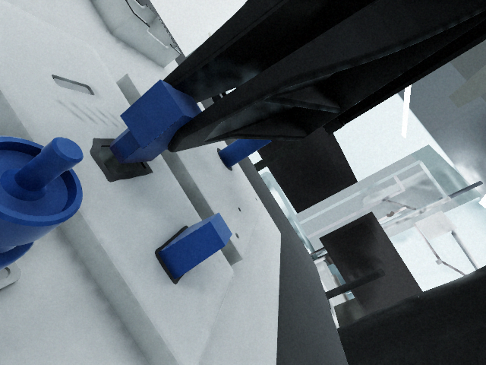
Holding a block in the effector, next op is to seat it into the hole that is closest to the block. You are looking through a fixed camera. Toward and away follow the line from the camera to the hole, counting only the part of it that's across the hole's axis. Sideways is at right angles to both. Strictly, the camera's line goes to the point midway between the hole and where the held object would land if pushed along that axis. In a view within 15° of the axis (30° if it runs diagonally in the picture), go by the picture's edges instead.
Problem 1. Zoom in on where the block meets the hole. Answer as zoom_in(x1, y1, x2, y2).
zoom_in(80, 60, 260, 240)
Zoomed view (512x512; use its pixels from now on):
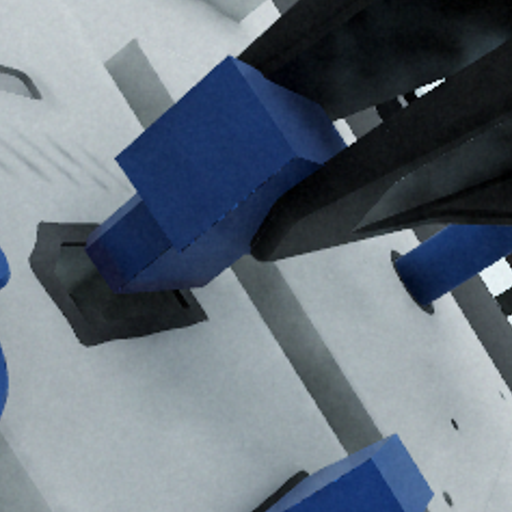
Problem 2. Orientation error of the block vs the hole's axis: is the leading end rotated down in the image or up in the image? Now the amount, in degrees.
Down, 3.2°
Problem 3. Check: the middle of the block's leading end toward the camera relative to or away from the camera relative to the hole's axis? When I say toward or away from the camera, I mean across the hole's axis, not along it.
Away
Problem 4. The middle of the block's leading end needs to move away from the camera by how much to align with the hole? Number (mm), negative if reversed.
-3.1
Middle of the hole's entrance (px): (122, 278)
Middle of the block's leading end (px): (145, 263)
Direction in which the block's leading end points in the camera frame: [-0.80, 0.54, 0.24]
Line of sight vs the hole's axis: 57.5°
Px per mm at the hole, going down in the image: 9.2
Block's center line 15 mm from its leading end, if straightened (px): (239, 195)
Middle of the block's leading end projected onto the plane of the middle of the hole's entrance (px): (134, 271)
